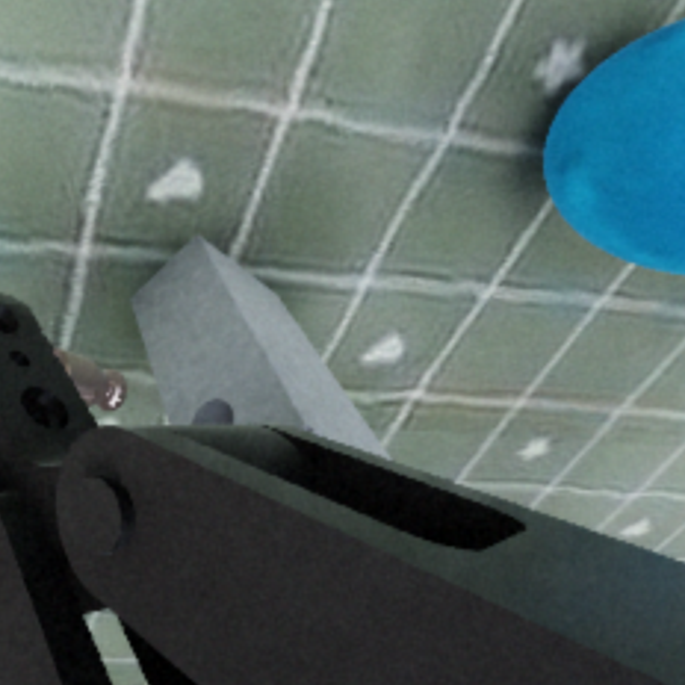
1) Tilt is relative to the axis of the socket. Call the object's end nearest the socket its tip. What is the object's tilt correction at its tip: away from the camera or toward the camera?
The tip needs 6° toward the camera.
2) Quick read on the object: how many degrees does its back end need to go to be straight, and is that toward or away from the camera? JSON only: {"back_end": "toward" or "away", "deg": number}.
{"back_end": "away", "deg": 6}
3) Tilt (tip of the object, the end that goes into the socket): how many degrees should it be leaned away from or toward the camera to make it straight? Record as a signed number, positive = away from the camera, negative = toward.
-6°
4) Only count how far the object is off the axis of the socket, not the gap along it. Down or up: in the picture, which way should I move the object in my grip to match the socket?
up
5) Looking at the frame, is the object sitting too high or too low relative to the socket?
Too low
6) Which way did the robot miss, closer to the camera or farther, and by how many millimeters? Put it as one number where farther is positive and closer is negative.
-2.2 mm
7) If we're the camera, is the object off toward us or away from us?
toward us
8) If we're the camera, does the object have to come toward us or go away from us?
away from us
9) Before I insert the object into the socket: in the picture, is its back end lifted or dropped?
Dropped
